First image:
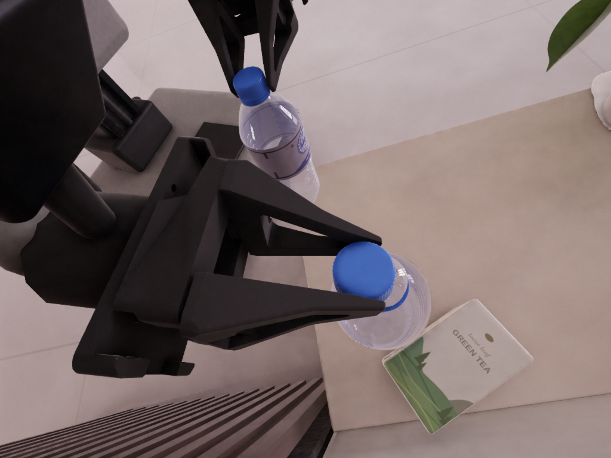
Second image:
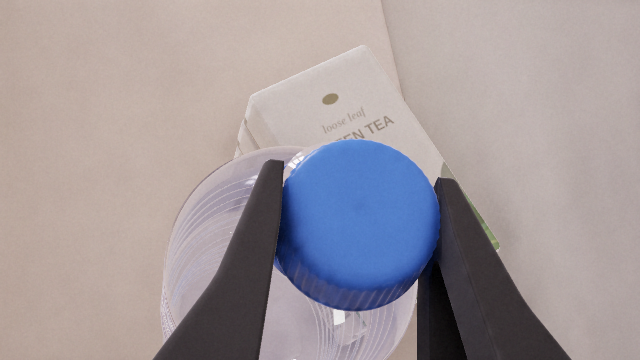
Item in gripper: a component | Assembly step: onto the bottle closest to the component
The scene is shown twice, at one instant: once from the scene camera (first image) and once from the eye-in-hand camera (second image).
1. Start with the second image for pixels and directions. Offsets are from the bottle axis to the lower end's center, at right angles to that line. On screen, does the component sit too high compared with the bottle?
No

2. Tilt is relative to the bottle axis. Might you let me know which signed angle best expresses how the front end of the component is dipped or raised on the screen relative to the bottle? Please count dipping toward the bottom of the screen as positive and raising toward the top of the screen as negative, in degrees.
+3°

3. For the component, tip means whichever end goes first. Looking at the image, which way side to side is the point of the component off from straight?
Right

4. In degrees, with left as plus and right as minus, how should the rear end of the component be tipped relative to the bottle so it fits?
-5°
